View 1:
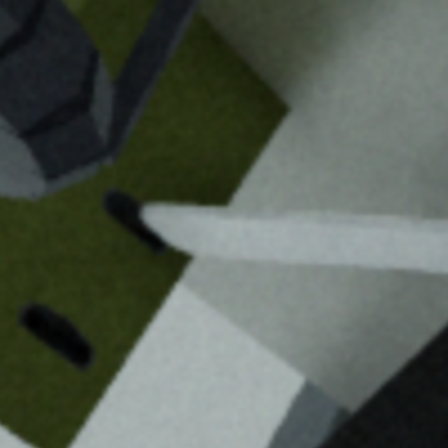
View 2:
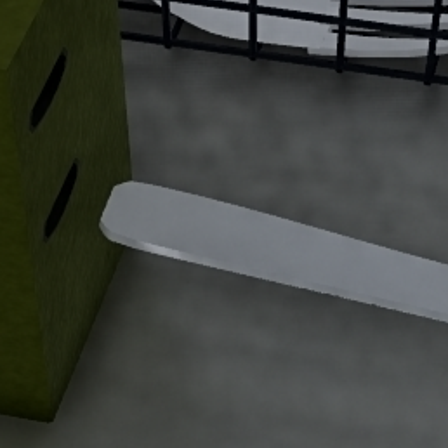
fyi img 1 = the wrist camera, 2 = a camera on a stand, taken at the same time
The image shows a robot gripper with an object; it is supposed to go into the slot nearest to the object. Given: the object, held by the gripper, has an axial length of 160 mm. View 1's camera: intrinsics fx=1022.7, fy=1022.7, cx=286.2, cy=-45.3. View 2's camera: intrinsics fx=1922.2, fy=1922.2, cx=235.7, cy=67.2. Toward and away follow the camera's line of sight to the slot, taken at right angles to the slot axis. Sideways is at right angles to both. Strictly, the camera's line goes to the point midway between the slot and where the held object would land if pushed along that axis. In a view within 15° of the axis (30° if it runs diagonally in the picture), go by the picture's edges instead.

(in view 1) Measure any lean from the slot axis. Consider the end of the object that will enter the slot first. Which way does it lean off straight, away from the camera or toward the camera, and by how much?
Toward the camera, 3°

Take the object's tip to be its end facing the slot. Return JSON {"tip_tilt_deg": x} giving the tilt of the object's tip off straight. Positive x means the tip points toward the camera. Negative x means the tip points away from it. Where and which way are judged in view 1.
{"tip_tilt_deg": 3}

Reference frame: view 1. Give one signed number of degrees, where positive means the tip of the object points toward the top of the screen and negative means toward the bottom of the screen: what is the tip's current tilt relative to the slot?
-6
